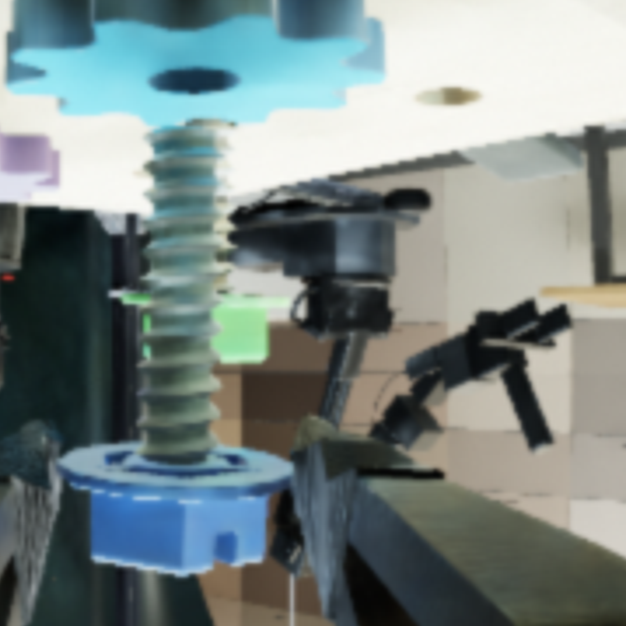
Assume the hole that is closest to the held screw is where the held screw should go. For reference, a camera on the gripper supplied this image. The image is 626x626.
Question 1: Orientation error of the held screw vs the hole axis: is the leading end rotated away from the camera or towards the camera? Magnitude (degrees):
5° towards

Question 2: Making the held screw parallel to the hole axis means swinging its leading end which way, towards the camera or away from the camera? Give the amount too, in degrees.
5° away
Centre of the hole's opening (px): [194, 82]
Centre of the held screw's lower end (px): [181, 129]
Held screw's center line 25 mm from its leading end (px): [177, 307]
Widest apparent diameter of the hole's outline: 94 px
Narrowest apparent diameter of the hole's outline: 27 px
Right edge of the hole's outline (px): [241, 81]
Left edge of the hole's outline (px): [147, 83]
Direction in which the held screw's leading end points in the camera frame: [0.02, -0.99, -0.12]

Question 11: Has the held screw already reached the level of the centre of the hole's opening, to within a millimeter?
No
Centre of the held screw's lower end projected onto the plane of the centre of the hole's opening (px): [180, 82]
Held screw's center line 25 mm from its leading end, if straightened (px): [184, 307]
